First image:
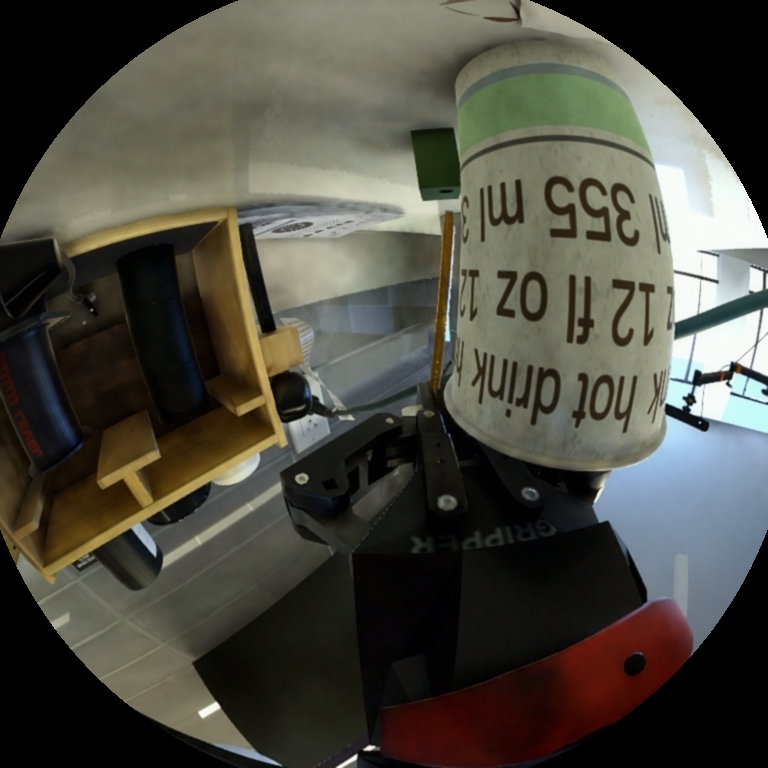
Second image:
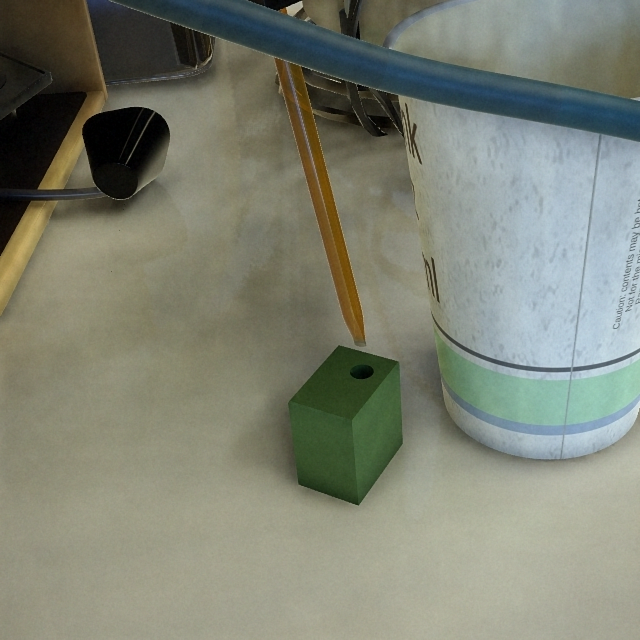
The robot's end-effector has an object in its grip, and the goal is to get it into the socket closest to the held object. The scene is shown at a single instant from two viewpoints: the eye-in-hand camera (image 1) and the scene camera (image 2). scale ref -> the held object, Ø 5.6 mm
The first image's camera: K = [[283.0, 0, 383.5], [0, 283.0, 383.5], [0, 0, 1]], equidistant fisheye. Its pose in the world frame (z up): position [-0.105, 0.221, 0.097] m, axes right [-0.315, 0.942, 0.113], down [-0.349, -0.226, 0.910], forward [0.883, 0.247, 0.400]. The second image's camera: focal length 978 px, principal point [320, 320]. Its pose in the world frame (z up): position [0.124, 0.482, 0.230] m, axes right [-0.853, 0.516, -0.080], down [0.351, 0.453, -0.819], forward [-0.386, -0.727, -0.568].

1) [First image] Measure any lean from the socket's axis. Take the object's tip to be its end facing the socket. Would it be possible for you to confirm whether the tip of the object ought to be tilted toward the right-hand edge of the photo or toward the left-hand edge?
It ought to be tilted toward the left-hand edge.

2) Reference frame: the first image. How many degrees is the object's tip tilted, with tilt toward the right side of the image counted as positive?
9°
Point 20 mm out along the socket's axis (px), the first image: [450, 230]
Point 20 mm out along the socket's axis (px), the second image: [357, 312]

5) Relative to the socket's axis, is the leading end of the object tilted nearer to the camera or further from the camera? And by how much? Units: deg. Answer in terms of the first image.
Nearer, 2°

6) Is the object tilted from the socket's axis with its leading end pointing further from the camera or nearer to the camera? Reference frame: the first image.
Nearer
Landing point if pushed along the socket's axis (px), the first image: [447, 191]
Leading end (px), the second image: [360, 344]
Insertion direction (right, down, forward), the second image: [0.08, 0.82, 0.57]
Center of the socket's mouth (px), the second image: [361, 371]
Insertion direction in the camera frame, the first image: [-0.11, -0.91, -0.40]

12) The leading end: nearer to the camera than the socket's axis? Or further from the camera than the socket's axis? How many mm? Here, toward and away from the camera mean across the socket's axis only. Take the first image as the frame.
Further, 0.5 mm
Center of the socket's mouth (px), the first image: [446, 191]
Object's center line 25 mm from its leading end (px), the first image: [446, 260]

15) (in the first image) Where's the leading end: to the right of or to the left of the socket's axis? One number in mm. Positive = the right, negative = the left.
0.5
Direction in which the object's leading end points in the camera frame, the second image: [0.23, 0.82, 0.53]
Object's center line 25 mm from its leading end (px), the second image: [340, 267]
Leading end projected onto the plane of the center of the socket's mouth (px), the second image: [362, 373]
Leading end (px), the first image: [449, 210]
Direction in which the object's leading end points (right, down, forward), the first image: [0.02, -0.88, -0.47]

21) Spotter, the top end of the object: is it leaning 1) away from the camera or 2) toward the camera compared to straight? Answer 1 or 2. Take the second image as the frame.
1

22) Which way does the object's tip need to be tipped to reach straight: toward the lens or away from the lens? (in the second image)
Away from the lens, by 2°.
